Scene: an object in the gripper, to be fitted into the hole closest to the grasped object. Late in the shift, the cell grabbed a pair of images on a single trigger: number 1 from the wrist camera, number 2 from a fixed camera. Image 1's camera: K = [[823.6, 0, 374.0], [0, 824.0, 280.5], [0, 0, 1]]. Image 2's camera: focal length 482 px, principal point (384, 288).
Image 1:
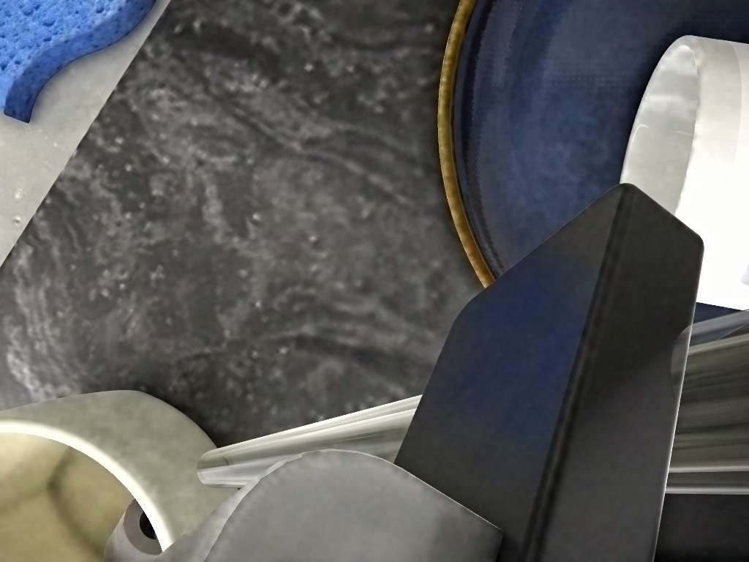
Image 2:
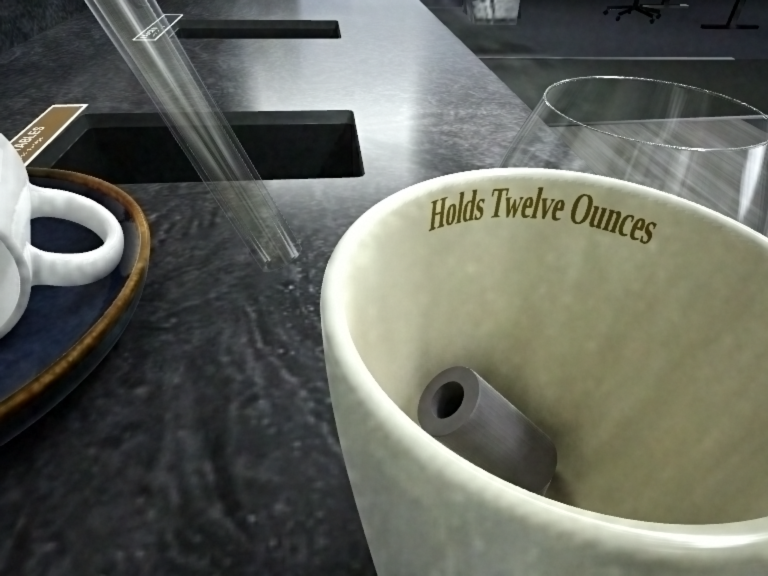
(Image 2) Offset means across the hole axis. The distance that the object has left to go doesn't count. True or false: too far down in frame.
False
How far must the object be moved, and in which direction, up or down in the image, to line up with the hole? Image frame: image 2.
1.8 mm down
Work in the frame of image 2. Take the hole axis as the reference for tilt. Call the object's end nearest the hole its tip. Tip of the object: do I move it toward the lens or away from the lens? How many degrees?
Toward the lens, 4°
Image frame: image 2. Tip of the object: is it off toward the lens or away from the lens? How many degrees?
Away from the lens, 4°
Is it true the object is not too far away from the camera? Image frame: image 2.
No
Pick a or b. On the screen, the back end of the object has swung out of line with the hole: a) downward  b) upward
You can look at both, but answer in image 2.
b
